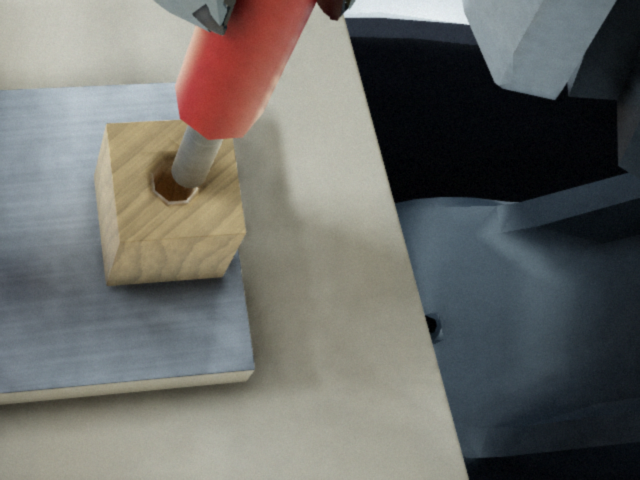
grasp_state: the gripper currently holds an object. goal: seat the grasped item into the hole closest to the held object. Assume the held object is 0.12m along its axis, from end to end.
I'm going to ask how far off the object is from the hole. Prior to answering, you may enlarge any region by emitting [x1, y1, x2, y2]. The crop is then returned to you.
[110, 120, 240, 250]
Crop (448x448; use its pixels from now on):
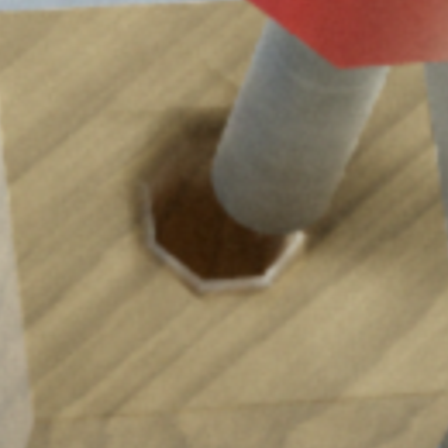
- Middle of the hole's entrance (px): [228, 200]
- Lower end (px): [272, 180]
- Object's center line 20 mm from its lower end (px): [319, 65]
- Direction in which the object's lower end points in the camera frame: [-0.23, 0.34, 0.91]
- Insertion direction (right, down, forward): [-0.22, 0.32, 0.92]
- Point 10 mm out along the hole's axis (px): [248, 146]
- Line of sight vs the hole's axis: 23°
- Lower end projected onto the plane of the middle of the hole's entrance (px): [268, 188]

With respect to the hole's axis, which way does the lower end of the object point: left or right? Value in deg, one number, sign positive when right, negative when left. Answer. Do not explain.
0

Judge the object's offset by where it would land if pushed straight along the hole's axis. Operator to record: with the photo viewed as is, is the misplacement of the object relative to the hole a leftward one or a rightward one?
Rightward

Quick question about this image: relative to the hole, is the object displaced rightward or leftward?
It's displaced rightward.

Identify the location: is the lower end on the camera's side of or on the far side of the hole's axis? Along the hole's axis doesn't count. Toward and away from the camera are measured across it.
Far side

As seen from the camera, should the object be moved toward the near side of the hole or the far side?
near
